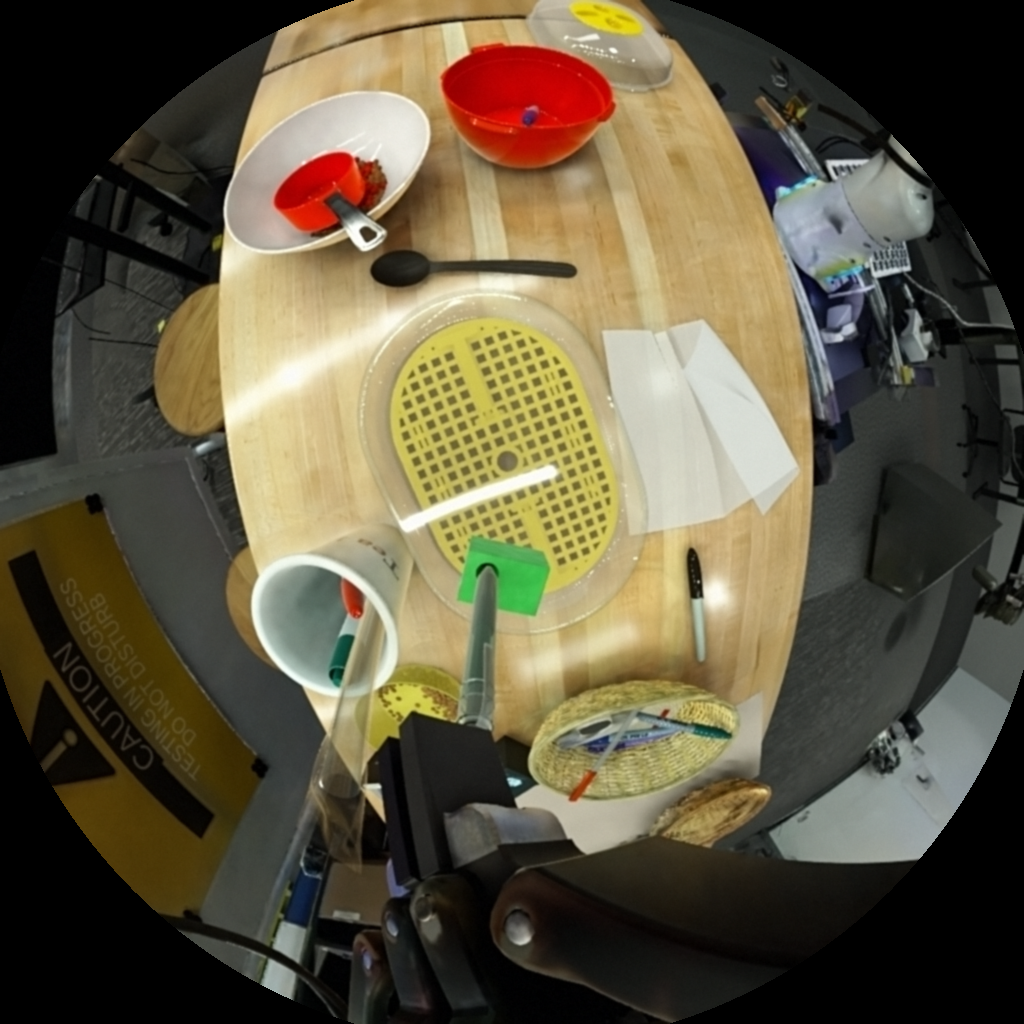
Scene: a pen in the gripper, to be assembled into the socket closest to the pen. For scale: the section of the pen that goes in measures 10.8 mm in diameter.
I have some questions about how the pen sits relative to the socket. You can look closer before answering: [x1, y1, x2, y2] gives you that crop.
[440, 520, 540, 620]
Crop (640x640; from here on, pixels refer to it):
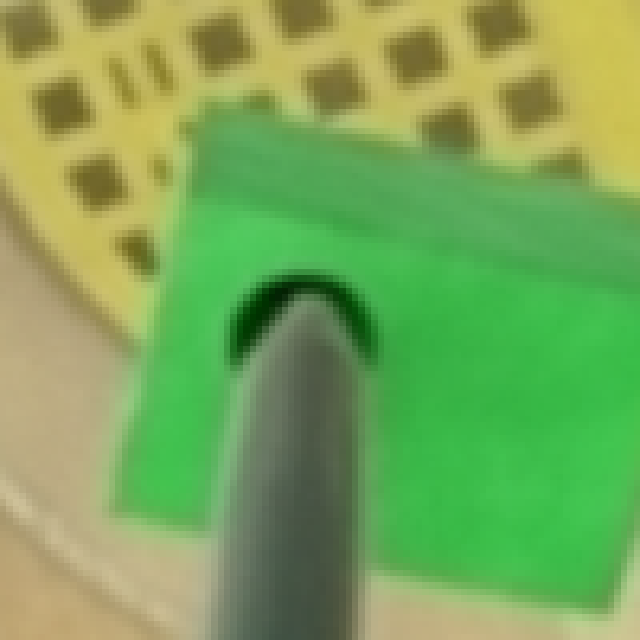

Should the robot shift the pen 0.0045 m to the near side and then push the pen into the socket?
Not yet. That move goes the wrong way. Move the pen 0.0045 m to the far side. Then guide it straight in.

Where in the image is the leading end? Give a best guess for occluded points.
[312, 307]

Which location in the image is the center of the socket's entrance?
[303, 343]

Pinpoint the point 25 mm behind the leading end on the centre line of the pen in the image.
[301, 423]

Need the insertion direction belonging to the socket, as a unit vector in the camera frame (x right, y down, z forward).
[-0.06, -0.22, 0.97]

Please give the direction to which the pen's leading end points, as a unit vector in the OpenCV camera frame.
[-0.03, -0.22, 0.97]

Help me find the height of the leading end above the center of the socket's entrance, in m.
0.0024

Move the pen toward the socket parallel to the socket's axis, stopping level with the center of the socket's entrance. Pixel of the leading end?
[312, 297]
